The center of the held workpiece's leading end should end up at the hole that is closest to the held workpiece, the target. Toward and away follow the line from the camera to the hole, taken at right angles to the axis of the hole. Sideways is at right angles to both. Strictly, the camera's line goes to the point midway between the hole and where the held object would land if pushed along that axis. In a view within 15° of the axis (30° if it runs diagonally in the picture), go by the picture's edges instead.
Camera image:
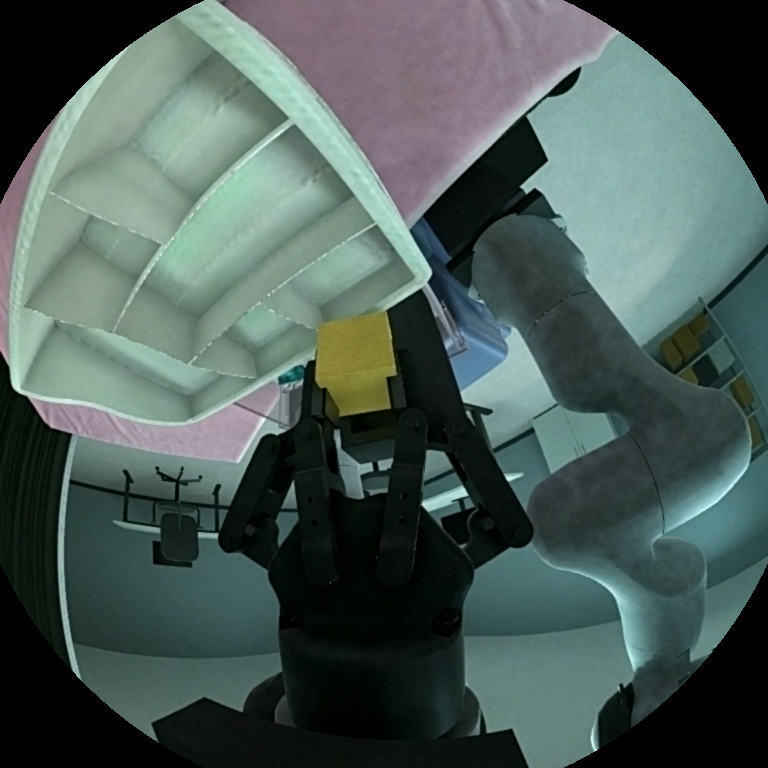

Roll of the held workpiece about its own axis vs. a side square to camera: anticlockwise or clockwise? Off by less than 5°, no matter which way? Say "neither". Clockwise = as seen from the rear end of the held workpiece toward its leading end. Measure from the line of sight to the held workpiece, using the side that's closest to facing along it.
Clockwise
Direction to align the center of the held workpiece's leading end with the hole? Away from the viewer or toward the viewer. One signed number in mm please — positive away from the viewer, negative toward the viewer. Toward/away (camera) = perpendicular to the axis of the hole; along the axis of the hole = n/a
0
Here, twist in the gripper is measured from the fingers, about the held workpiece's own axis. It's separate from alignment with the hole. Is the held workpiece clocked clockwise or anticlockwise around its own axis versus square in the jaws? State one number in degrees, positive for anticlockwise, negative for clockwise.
4
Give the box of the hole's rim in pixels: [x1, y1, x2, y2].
[346, 368, 412, 434]
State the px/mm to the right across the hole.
1.6
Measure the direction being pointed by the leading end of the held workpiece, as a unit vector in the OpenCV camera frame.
[0.15, 0.54, 0.83]
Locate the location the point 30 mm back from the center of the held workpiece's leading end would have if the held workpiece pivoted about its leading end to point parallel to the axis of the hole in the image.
[351, 353]
